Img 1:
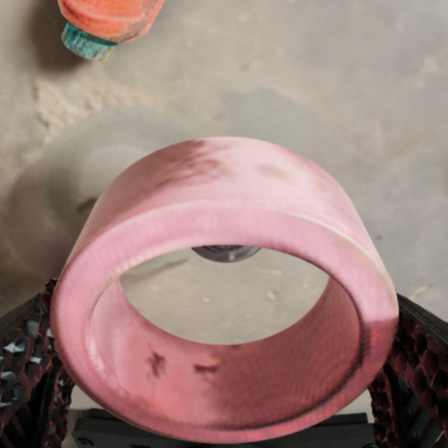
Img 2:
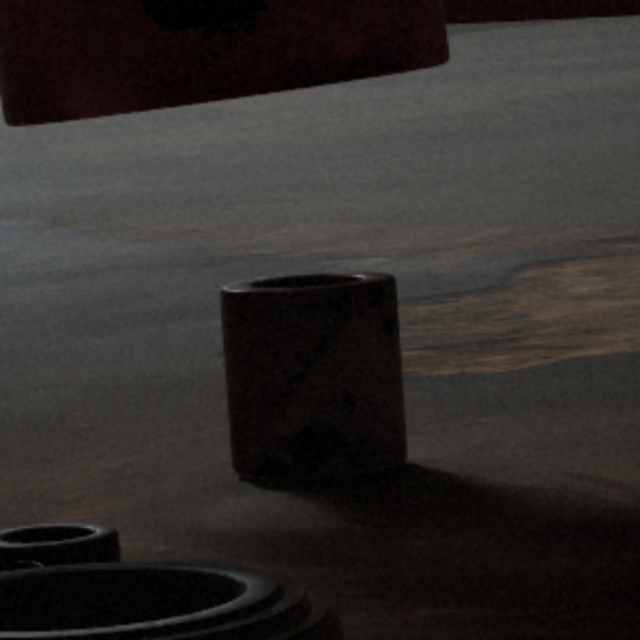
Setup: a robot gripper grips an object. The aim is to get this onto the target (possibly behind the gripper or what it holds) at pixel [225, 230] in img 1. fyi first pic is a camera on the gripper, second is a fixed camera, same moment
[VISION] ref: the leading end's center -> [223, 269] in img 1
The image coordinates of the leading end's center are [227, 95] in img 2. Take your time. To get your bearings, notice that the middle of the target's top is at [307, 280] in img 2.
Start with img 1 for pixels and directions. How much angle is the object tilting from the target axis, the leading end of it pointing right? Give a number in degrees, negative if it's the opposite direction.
-1

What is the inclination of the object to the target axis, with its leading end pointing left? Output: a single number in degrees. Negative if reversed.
1

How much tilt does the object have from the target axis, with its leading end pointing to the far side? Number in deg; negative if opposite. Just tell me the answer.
4

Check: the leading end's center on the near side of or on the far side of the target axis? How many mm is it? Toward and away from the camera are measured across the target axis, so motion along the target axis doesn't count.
10.4 mm to the near side

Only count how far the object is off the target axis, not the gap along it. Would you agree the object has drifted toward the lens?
Yes
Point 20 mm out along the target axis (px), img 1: [224, 273]
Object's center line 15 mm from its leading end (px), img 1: [224, 310]
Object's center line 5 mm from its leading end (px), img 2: [223, 63]
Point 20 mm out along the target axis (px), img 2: [298, 153]
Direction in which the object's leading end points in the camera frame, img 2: [0.14, 0.98, 0.10]
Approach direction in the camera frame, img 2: [0.07, 0.99, 0.13]
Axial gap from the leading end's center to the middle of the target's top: 29.7 mm
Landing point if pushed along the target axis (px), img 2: [241, 284]
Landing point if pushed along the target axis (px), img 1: [225, 203]
